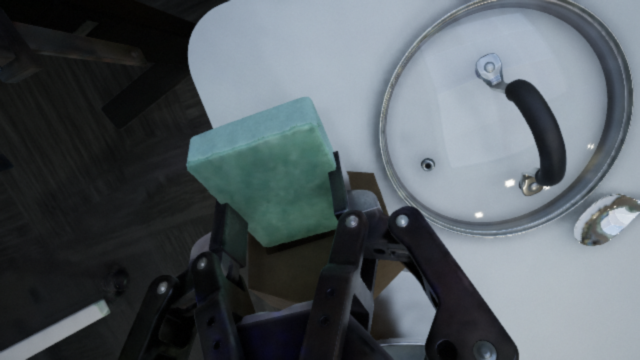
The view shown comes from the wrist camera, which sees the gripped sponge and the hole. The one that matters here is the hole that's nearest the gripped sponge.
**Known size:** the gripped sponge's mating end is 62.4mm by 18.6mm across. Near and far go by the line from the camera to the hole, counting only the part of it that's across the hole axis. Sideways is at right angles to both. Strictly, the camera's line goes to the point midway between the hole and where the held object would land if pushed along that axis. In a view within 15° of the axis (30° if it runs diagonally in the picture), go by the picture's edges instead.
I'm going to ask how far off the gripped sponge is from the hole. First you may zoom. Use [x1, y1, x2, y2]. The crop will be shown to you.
[180, 90, 390, 300]
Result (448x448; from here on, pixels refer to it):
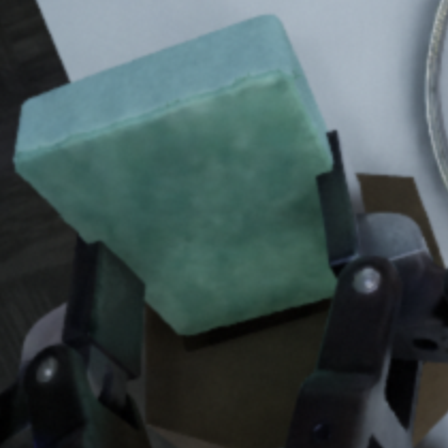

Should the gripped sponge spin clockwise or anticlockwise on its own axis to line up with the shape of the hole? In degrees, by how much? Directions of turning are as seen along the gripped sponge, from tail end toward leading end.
anticlockwise, 2°

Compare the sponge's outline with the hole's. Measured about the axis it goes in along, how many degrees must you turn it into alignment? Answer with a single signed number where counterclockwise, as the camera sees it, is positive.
+2 degrees

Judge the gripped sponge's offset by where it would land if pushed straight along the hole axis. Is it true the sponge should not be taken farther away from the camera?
Yes

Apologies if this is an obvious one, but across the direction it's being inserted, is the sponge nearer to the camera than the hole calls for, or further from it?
further

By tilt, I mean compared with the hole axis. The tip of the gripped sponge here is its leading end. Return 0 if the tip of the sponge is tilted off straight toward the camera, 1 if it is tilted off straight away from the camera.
1

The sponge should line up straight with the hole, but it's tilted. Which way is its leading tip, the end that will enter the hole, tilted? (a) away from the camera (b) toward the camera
a

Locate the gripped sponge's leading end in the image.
(280, 288)

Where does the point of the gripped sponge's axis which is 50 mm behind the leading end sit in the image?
(207, 182)

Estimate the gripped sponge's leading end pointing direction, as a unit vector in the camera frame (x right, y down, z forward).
[0.32, 0.59, 0.74]

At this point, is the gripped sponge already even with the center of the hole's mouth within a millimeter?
yes

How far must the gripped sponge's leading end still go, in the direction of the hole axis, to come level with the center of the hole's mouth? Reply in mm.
0.9 mm

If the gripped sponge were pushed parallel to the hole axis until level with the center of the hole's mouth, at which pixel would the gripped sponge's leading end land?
(281, 290)

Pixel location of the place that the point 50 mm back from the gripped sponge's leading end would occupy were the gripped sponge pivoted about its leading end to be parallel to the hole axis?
(203, 180)
